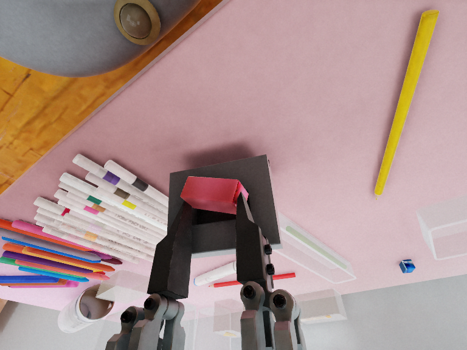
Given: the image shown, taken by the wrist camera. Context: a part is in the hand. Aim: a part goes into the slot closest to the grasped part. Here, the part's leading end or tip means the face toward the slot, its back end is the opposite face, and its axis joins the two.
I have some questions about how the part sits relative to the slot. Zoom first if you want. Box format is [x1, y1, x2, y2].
[170, 160, 290, 280]
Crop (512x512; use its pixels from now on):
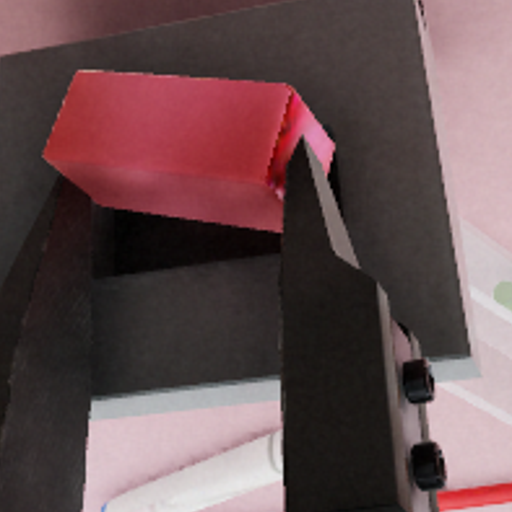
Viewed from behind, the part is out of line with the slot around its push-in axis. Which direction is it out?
Clockwise
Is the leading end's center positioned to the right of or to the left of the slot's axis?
right
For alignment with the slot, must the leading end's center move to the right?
no
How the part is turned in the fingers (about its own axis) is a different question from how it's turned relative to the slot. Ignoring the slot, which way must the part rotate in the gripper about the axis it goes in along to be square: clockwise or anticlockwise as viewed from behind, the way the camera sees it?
anticlockwise
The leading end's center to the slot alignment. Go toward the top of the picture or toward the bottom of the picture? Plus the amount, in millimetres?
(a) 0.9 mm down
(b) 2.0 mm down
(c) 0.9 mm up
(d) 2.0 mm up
b
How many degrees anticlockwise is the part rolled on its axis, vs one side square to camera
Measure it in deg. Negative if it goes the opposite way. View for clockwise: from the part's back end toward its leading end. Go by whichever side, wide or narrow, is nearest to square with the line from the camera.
+32.3
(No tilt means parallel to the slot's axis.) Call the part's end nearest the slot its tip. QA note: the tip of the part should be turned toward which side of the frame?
Left
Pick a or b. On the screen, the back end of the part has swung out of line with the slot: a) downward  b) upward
b
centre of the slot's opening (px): (209, 201)
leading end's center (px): (214, 177)
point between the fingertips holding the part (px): (185, 145)
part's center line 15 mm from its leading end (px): (173, 136)
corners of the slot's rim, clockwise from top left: (86, 164), (333, 123), (346, 243), (86, 280)
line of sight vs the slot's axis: 24.2 degrees
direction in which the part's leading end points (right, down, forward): [0.37, 0.50, 0.78]
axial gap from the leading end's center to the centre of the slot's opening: 6.7 mm
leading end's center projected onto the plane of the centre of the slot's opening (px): (226, 189)
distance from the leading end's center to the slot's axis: 3.6 mm
